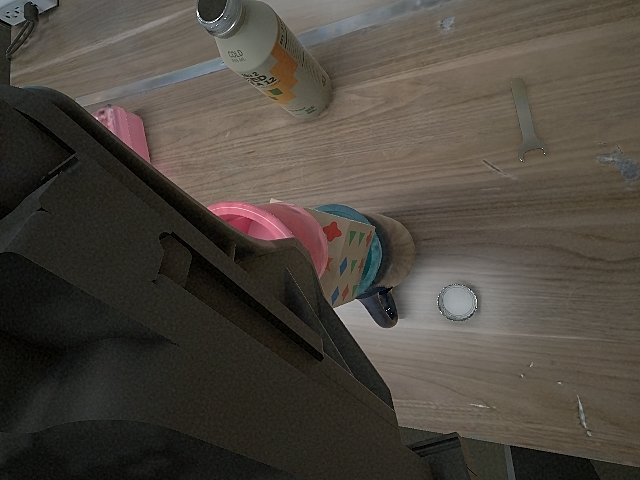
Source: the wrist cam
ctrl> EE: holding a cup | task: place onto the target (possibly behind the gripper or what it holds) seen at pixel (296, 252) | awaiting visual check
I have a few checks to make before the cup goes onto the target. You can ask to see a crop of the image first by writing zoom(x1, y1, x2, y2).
zoom(190, 140, 400, 350)
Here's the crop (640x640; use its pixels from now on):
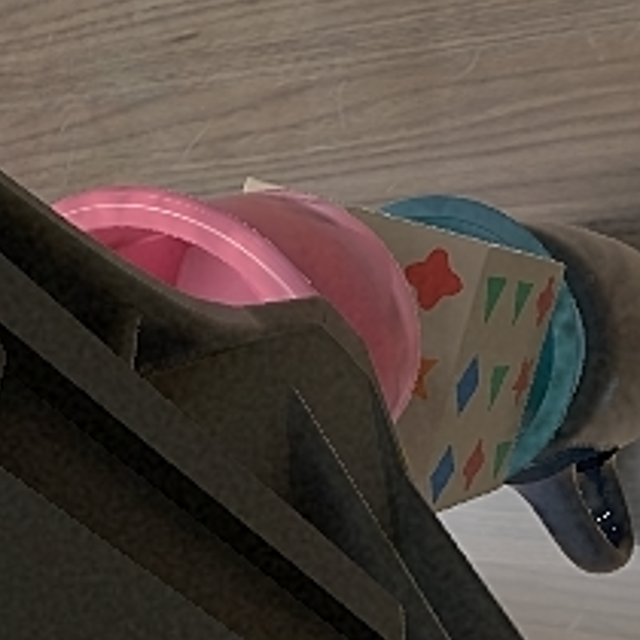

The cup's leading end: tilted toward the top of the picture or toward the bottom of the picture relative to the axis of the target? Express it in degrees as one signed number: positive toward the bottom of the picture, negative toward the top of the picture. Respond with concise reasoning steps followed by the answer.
Leading end at [293, 325]
10 mm back along its center line: [267, 342]
If it were straight, that would be at [266, 324]
The difference has a component of 17.8 px toward the bottom of the picture
At about 5.53 px/mm, that's 17.8 / 5.53 = 3.2 mm
Its tail end leans asin(3.2 / 10) = 19° that way, so its leading end points toward the top of the picture
=> -19
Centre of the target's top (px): [325, 344]
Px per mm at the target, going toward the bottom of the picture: 5.0
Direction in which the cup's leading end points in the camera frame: [0.38, -0.29, 0.88]
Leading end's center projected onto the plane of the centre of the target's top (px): [329, 326]
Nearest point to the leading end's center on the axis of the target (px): [288, 344]
